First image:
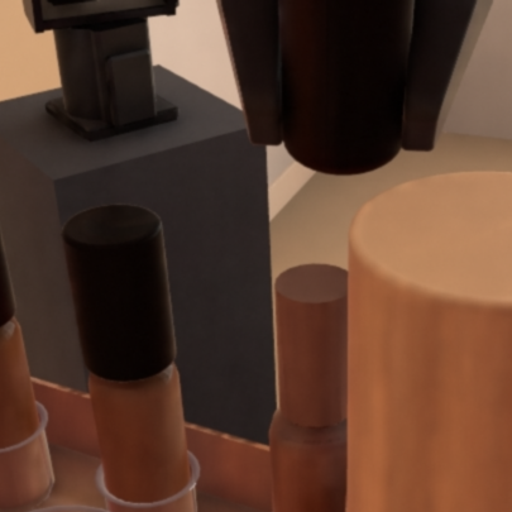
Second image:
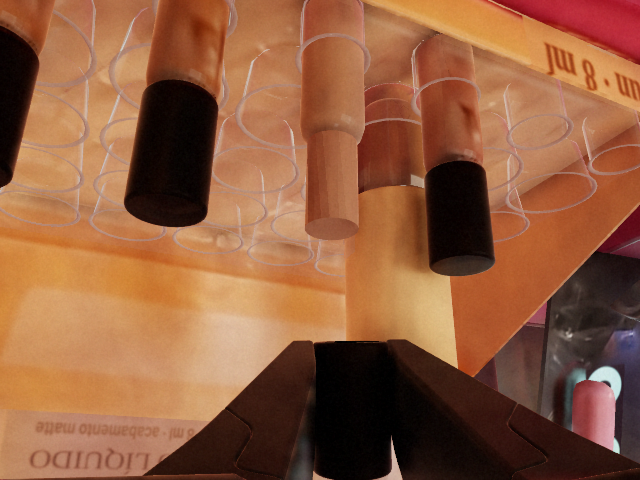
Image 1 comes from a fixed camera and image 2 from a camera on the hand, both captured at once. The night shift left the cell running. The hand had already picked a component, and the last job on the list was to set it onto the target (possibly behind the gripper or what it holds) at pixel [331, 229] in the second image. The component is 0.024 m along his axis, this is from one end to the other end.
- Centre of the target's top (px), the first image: (314, 282)
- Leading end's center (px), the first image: (343, 139)
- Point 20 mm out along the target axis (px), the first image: (312, 142)
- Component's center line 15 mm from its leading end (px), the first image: (346, 27)
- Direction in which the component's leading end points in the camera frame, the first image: [0.03, 0.64, 0.77]
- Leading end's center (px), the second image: (350, 341)
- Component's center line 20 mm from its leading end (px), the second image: (352, 449)
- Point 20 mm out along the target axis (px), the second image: (331, 325)
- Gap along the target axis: 22 mm
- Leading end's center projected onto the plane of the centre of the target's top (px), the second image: (349, 237)
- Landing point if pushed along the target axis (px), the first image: (342, 297)

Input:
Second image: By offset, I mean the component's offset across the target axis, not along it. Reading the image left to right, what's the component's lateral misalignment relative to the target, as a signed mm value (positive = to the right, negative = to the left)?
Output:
+4 mm

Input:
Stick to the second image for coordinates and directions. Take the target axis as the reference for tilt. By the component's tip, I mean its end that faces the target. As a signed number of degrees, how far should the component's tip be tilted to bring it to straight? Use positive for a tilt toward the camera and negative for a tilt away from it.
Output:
-14.6°

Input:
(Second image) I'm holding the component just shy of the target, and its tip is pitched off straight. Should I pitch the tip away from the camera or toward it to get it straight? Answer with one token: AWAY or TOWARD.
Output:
AWAY

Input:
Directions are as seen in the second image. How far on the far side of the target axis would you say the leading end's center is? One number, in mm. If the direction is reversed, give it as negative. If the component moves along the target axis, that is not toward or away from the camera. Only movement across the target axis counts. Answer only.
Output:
4

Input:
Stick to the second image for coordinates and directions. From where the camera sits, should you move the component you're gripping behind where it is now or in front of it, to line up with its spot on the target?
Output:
In front

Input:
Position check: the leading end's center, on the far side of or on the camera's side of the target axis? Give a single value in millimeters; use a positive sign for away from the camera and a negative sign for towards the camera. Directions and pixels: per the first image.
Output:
-4
